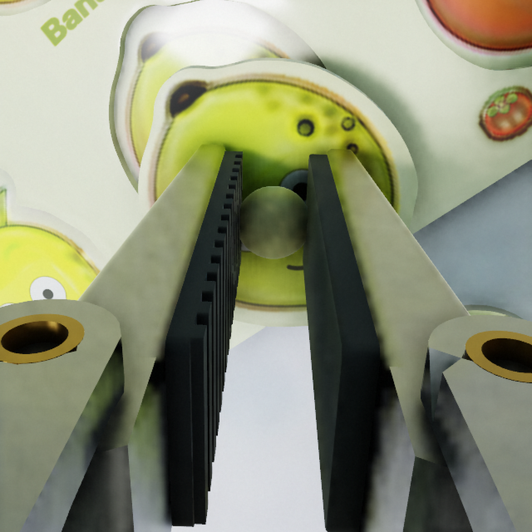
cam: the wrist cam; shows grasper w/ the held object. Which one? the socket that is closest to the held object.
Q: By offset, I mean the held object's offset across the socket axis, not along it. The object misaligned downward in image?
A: Yes
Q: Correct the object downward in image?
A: No
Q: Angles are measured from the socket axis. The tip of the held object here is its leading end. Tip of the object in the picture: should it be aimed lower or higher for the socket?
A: lower
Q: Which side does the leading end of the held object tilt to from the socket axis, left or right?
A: left
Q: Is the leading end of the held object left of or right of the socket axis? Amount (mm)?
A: right, 14.3 mm
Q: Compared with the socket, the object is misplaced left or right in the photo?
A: Right
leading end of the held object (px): (275, 200)
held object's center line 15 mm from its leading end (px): (274, 231)
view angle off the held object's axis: 19.9 deg
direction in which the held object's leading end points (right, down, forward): [0.02, -0.44, 0.90]
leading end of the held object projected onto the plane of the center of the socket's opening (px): (287, 173)
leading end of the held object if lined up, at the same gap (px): (197, 145)
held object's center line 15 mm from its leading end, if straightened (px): (265, 223)
